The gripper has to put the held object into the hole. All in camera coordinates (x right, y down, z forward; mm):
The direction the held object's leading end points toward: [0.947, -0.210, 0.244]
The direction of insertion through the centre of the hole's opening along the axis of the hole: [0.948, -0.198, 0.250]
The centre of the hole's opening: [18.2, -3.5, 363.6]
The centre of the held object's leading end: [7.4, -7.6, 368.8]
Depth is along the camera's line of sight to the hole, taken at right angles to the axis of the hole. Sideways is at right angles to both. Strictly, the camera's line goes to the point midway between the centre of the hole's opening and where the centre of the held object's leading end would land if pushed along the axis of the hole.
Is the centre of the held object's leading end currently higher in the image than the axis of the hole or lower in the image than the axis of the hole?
Higher
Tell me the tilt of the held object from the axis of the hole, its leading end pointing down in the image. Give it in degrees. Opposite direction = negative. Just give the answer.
-1
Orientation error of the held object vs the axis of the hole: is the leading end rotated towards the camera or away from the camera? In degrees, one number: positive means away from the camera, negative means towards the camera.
0
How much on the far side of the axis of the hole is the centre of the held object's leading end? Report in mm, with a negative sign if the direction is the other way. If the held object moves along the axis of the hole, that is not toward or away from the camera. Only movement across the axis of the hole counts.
7.5
